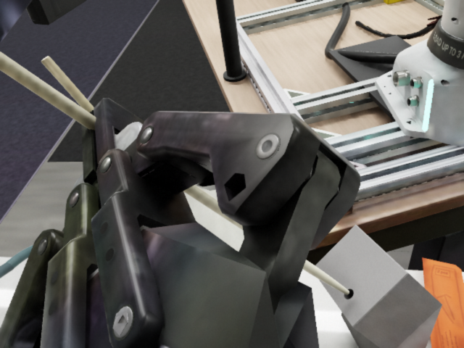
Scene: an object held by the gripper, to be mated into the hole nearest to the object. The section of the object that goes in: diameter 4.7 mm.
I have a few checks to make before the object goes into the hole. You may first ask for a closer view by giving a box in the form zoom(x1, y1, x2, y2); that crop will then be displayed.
zoom(300, 248, 400, 348)
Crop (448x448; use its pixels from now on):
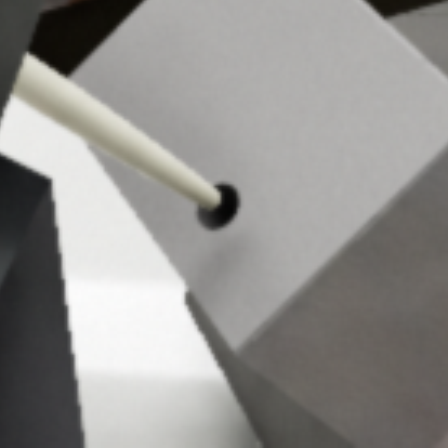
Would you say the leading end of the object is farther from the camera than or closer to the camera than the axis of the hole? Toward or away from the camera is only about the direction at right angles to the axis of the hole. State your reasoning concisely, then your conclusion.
Leading end at (213, 200), hole at (217, 206)
Gap along the axis ≈ 5.1 mm
Pushed straight in, it lands at (236, 219)
Its miss has a component of 23.1 px closer to the camera
Scale that way ≈ 5.96 px/mm
Offset = 23.1 / 5.96 = 3.9 mm
Final answer: closer
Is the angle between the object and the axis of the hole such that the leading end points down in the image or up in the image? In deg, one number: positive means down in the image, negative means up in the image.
-3
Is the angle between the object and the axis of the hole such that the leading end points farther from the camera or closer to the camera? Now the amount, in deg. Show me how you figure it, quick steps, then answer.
If it were straight, the object would be seen about 45° from end-on
It's seen about 39° from end-on
Its tail end leans 45 - 39 = 6° closer to the camera, so its leading end points farther from the camera
Final answer: farther, 6°
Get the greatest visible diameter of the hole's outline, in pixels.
51 px
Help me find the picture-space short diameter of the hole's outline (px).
39 px
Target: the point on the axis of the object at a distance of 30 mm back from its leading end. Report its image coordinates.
(70, 105)
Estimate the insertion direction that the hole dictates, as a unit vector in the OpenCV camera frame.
[0.70, 0.59, 0.40]
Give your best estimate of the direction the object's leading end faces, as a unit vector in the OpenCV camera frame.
[0.70, 0.52, 0.49]
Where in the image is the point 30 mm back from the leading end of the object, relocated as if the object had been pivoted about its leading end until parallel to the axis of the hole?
(65, 81)
